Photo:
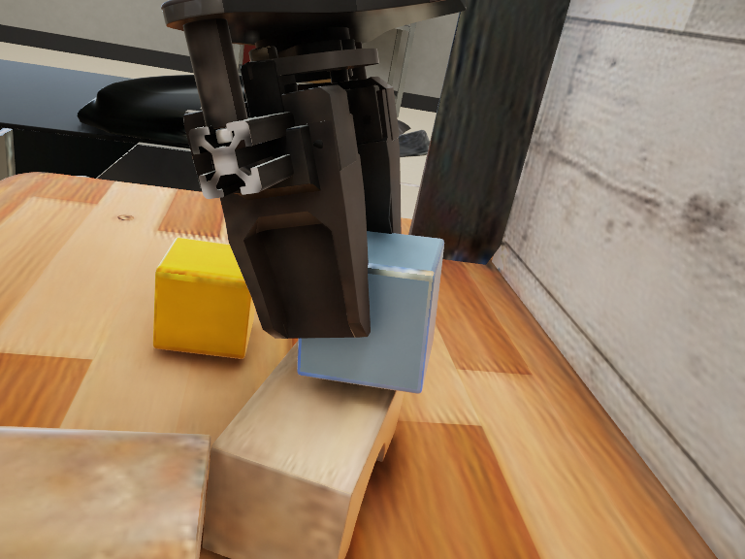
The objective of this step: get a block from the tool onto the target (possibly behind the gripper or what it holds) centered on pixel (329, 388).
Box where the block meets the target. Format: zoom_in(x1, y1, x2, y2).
zoom_in(70, 99, 530, 559)
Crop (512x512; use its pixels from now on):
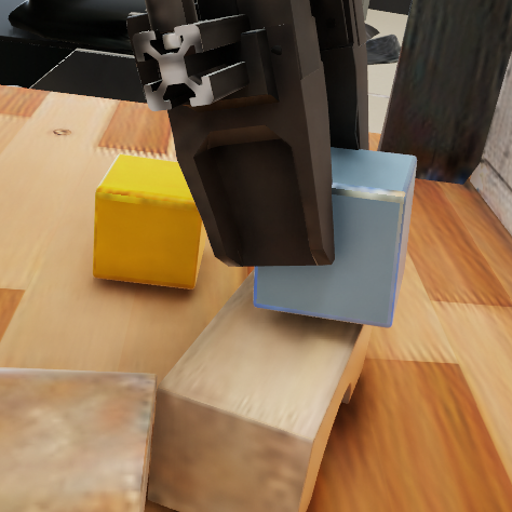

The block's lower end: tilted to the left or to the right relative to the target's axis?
right

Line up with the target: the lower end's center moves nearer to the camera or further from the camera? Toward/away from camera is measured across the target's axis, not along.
nearer

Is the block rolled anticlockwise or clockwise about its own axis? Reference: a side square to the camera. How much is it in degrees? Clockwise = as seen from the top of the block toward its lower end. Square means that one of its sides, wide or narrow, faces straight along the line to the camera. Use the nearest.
clockwise, 9°

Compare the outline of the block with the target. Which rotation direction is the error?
Counterclockwise

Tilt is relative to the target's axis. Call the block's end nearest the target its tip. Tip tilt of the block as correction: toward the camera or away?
As correction, the tip should be tilted 4° away from the camera.

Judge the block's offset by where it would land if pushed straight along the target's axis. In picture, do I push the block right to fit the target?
No

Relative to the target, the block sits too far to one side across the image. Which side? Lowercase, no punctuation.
right

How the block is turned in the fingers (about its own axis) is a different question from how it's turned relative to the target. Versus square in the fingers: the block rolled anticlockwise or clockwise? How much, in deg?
anticlockwise, 1°
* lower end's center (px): (333, 289)
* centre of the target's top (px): (289, 322)
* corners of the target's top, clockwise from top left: (272, 244), (385, 277), (314, 440), (155, 386)
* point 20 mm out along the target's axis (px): (304, 241)
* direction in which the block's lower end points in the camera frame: [-0.07, 0.94, 0.34]
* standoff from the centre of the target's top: 3.9 mm
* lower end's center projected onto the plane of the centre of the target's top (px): (330, 303)
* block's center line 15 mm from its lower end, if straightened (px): (345, 230)
